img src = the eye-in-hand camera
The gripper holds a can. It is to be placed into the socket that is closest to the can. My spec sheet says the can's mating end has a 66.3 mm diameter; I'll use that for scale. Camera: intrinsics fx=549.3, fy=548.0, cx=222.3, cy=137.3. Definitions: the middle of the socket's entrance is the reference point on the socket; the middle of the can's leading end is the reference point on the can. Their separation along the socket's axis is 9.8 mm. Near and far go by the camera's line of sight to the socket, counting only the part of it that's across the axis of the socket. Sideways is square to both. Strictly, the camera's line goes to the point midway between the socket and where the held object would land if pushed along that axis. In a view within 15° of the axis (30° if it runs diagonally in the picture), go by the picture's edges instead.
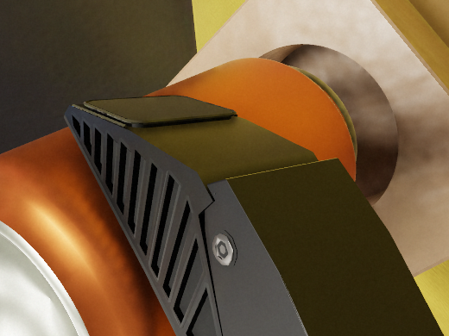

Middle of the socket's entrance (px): [303, 138]
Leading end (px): [286, 137]
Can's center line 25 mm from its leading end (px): [249, 163]
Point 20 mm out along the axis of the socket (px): [279, 151]
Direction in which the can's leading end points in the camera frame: [0.57, -0.33, 0.75]
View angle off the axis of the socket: 27°
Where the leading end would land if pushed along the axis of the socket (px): [297, 131]
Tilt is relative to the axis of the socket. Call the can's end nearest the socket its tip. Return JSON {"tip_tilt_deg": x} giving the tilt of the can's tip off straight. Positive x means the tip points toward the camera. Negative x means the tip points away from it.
{"tip_tilt_deg": 7}
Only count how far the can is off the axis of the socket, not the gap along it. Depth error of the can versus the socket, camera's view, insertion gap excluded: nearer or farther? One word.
farther
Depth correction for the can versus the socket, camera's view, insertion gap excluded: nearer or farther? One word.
nearer
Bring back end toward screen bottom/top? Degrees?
Toward screen top, 4°
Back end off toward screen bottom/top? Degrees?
Toward screen bottom, 4°
